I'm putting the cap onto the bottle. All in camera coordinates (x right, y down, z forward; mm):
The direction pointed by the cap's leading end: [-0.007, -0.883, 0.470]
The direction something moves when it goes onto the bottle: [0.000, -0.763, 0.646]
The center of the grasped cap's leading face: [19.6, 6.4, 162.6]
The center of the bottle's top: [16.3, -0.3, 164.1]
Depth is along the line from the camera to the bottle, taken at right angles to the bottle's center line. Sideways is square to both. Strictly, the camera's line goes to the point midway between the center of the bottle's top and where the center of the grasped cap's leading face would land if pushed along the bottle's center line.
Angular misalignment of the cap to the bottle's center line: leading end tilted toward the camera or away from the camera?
toward
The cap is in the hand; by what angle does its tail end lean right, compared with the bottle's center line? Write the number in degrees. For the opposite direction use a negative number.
-1
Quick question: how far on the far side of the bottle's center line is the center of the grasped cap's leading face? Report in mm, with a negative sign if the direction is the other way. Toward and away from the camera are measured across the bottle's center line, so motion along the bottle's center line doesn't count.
3.7
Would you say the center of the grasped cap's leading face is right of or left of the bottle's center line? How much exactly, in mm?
2.8 mm right
